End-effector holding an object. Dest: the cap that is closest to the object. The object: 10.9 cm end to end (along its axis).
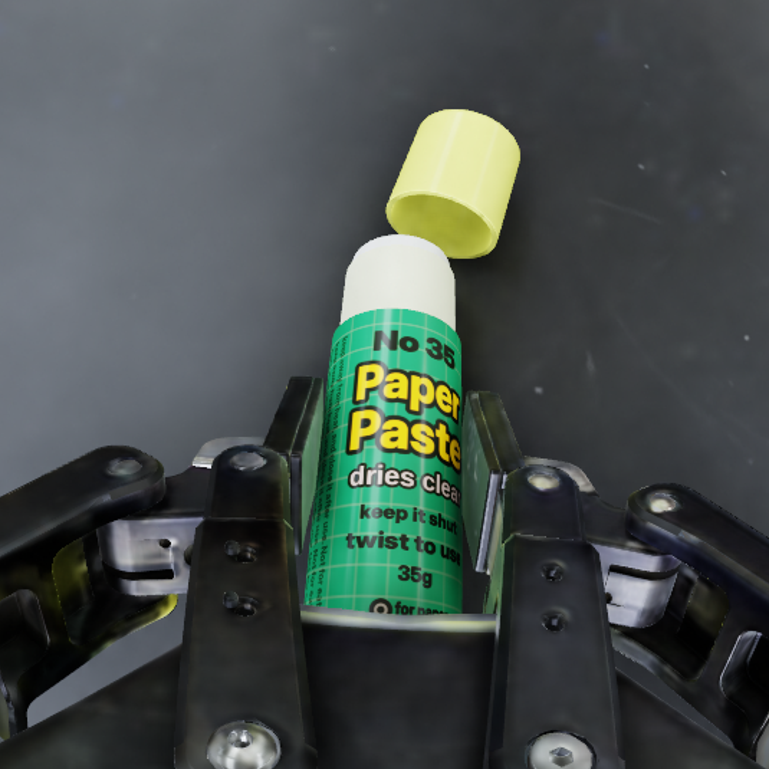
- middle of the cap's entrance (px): (440, 227)
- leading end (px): (401, 266)
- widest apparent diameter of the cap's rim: 104 px
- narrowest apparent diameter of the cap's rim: 53 px
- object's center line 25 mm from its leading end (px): (396, 348)
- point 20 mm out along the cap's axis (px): (418, 292)
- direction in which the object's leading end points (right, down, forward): [0.03, -0.79, 0.62]
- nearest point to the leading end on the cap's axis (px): (424, 274)
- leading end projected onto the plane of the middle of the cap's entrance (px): (418, 220)

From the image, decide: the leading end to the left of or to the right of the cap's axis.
left

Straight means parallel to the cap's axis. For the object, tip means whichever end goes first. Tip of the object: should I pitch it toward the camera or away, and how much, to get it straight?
Toward, 15°

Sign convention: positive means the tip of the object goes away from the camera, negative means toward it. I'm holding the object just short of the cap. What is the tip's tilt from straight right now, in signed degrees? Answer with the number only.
15

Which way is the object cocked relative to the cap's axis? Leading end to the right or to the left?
left
